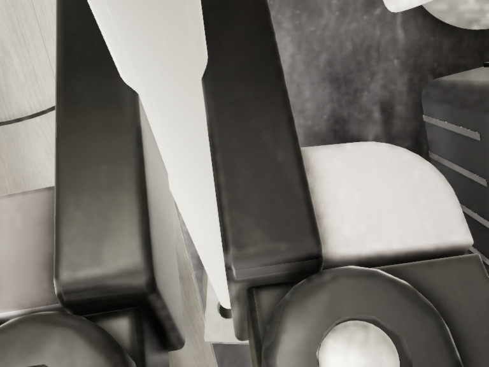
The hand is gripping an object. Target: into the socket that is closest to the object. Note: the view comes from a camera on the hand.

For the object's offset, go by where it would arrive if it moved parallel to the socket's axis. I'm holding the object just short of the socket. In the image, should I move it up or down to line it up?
down

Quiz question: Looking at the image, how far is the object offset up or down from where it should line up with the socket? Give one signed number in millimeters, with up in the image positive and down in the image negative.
+2.1 mm

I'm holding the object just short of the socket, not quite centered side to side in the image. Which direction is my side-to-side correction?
Leftward.

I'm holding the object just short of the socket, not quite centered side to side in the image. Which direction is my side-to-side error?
Rightward.
